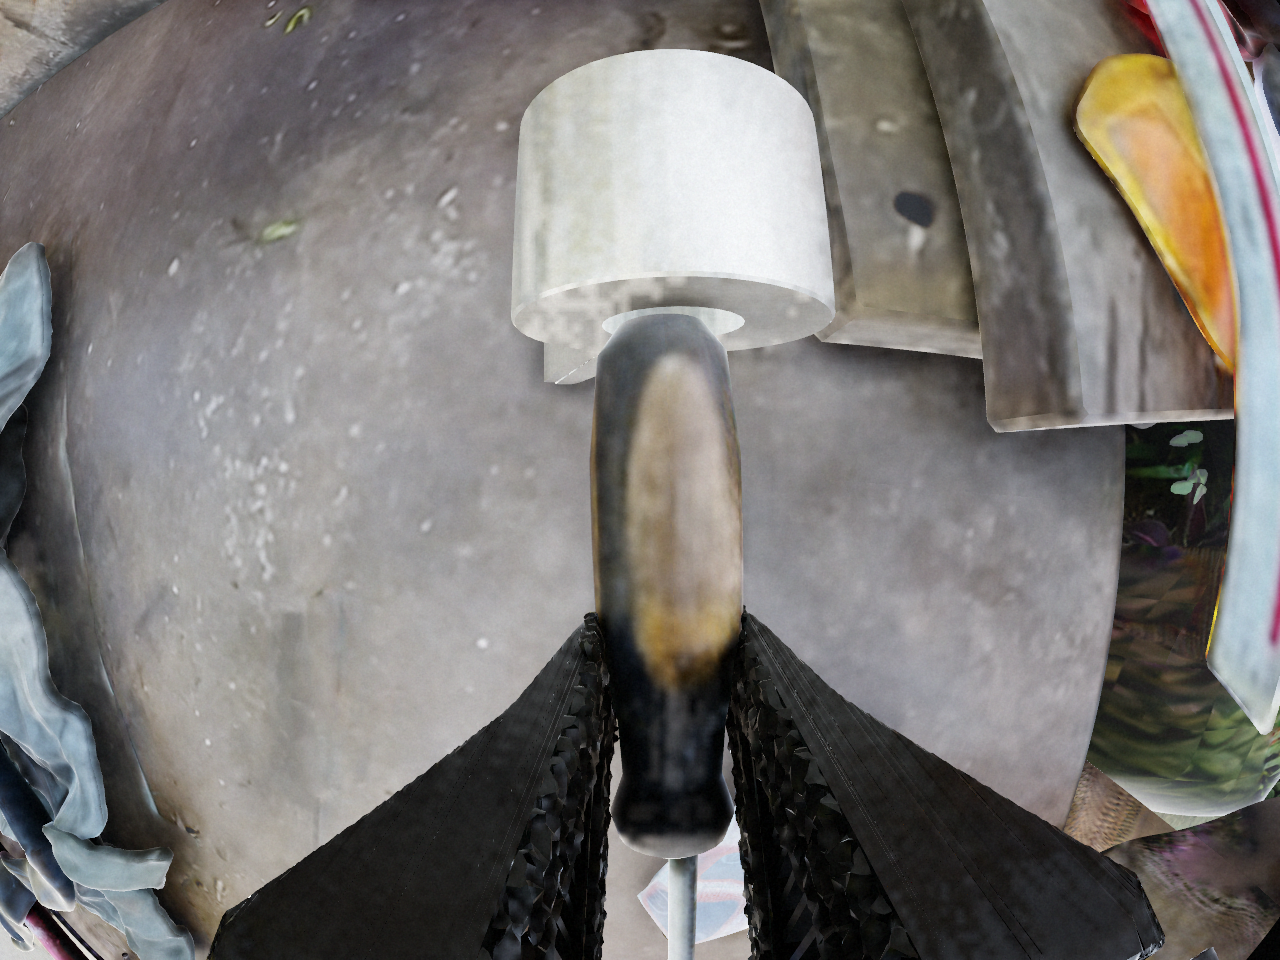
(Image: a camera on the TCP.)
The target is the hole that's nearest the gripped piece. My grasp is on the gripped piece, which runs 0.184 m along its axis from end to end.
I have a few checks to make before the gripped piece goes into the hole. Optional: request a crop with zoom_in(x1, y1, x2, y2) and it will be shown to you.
zoom_in(400, 50, 1180, 830)
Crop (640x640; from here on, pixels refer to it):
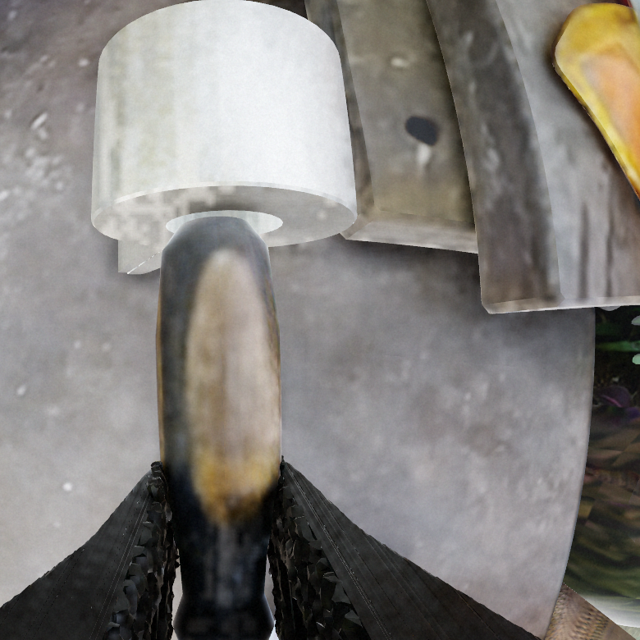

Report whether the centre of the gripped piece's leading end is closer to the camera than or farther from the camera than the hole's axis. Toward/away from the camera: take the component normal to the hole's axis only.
Closer

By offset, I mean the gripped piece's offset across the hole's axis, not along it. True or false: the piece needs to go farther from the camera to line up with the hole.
True

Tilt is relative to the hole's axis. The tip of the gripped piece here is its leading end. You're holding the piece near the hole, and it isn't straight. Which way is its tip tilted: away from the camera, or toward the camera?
away

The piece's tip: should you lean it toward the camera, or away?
toward

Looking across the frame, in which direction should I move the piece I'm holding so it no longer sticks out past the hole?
To the right.

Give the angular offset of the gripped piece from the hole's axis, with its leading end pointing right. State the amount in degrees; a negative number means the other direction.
-1

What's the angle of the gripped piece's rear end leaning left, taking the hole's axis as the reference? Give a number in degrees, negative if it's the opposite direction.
-1

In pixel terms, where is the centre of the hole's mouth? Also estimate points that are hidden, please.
(224, 225)

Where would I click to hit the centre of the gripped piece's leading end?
(214, 224)

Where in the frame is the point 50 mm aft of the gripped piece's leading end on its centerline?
(220, 476)

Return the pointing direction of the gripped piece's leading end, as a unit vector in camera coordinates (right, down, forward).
[-0.02, -1.00, 0.07]

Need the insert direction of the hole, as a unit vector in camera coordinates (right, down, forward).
[-0.01, -1.00, -0.03]

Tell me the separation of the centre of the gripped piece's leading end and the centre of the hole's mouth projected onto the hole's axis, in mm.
2.1 mm

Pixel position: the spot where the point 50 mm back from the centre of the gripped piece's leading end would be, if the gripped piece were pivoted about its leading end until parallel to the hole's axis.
(217, 470)

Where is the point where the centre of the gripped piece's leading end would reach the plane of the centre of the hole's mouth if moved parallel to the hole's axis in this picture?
(214, 214)
